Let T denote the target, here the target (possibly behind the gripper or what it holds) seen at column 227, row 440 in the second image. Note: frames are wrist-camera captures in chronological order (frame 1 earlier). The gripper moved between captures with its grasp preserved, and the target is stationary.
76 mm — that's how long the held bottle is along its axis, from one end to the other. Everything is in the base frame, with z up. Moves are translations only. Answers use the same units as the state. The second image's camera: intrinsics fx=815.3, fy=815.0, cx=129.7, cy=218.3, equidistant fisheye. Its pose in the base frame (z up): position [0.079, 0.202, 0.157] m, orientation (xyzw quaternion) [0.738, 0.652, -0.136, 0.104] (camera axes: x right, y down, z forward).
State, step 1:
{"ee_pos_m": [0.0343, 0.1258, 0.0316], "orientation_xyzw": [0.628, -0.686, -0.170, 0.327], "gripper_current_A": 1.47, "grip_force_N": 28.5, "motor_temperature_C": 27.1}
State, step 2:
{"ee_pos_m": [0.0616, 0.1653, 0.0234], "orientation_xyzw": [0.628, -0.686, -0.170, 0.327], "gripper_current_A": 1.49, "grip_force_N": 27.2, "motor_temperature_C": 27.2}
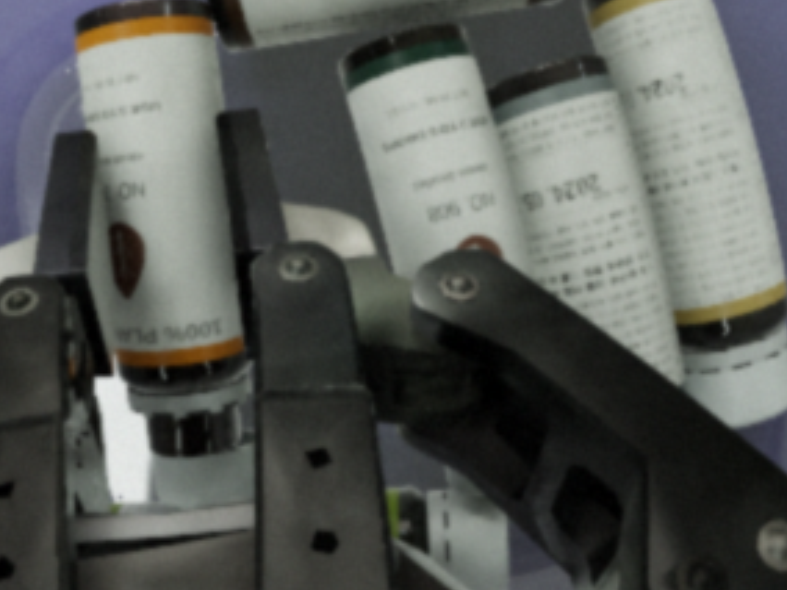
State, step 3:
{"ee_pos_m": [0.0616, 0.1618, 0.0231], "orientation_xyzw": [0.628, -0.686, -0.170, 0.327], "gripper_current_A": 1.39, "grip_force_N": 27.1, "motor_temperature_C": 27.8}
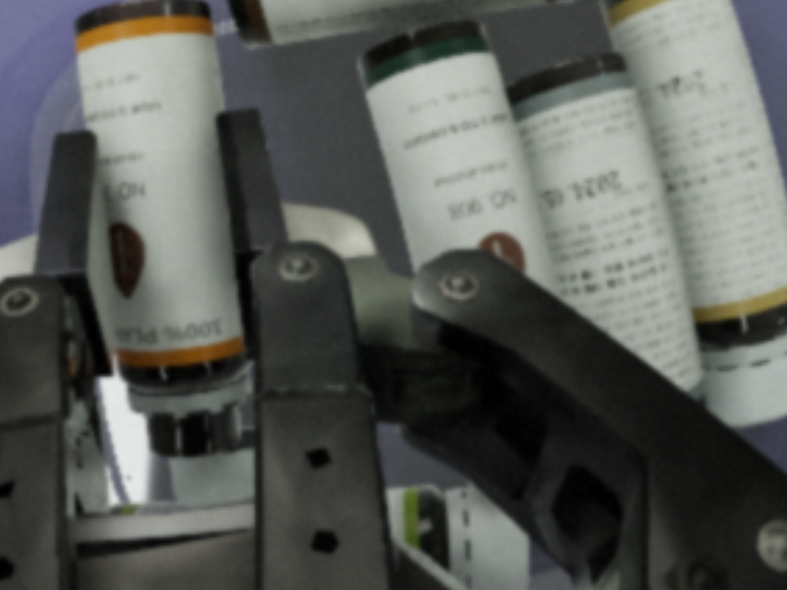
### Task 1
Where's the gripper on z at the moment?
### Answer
0.0231
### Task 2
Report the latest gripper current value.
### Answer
1.39 A
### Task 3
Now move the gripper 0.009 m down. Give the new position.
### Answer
[0.0616, 0.1618, 0.0141]
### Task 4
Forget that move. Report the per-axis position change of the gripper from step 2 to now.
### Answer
[0.0000, -0.0035, -0.0003]
